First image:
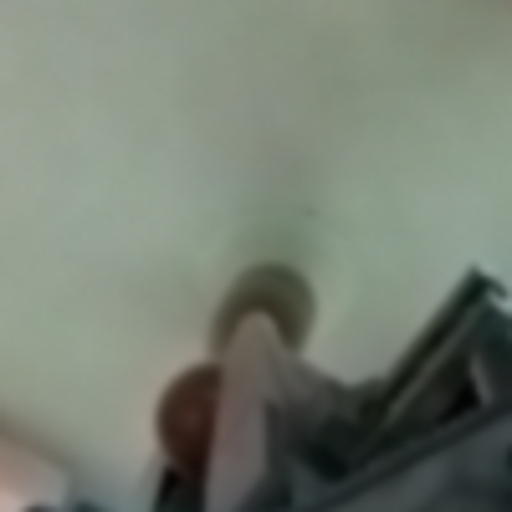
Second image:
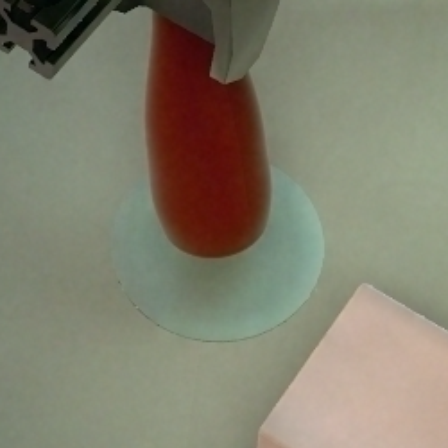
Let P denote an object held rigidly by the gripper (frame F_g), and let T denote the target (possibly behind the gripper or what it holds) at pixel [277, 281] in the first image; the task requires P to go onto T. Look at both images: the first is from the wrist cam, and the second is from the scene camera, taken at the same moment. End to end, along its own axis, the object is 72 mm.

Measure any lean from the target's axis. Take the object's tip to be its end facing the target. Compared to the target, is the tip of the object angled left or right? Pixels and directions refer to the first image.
Right.
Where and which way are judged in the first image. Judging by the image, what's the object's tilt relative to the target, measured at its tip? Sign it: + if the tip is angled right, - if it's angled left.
7°
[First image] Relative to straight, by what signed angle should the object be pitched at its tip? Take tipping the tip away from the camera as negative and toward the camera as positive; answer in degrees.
+15°
